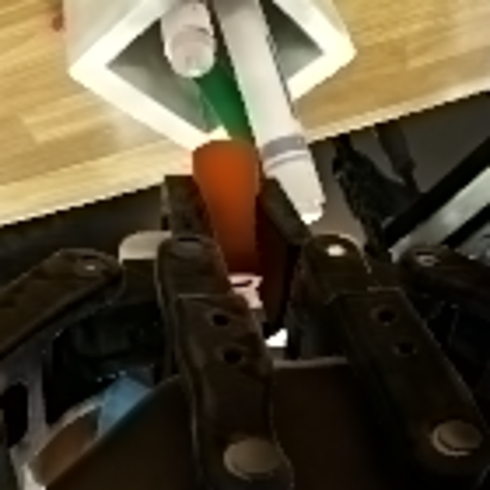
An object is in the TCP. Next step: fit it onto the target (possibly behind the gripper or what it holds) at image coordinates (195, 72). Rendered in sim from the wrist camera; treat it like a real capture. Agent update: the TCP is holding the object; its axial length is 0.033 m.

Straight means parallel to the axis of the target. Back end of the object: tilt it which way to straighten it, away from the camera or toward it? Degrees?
Toward the camera, 12°
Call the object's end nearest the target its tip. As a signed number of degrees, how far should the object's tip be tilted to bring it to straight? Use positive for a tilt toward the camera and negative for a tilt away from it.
-12°
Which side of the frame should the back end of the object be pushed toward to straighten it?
Right
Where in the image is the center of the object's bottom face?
[223, 152]
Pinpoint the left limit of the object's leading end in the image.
[191, 156]
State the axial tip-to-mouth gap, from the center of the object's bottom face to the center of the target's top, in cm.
2.67 cm
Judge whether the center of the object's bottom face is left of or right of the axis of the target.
right
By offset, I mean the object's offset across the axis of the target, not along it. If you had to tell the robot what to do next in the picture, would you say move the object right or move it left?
I'd say move it left.
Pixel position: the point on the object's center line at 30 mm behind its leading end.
[233, 271]
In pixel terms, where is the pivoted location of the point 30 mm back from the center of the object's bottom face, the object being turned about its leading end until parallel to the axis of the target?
[246, 258]
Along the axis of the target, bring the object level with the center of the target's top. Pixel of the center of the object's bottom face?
[205, 76]
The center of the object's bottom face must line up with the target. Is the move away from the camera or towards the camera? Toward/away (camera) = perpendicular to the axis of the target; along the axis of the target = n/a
towards
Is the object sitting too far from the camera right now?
Yes
